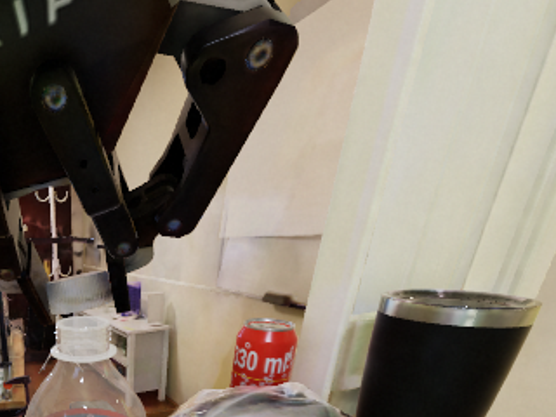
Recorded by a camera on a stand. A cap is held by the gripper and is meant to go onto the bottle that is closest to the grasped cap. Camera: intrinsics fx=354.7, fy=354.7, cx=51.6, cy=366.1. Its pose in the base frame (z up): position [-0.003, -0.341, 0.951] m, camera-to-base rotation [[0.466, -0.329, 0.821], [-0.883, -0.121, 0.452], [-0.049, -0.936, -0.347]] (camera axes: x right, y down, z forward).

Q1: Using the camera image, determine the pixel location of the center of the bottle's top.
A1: (82, 321)
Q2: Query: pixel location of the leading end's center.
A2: (81, 306)
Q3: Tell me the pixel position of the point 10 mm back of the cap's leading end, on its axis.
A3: (77, 286)
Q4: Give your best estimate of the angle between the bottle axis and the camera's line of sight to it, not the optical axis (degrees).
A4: 77°
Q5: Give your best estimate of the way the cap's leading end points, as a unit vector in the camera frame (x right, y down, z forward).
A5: [0.22, 0.94, 0.28]
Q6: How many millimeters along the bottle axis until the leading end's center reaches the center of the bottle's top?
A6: 6.0 mm
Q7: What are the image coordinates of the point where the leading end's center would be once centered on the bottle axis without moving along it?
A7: (82, 309)
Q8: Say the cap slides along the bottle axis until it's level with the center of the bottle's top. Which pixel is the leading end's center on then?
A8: (81, 319)
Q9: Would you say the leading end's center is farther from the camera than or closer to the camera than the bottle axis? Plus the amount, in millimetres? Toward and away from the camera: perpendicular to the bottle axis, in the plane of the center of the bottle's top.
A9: Can't tell exactly from this view: somewhere between 0.0 mm and 15.0 mm farther. I'd look again from closer, or from another side.
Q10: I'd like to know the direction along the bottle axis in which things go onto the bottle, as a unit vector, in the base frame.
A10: [0.00, 0.00, -1.00]
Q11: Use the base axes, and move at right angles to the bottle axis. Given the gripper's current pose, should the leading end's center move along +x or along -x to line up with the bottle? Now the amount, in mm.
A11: -x, 4.7 mm
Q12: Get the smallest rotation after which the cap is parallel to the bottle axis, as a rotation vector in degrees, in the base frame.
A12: [10, 1, 0]
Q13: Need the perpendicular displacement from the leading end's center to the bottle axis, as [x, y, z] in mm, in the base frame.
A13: [-4.7, -2.6, 0.0]
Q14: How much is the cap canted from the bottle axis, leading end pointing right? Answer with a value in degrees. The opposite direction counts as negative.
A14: 10
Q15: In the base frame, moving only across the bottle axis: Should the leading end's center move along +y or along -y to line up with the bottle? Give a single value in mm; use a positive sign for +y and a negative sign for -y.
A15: -2.6
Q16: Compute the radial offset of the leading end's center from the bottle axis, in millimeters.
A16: 5.4 mm
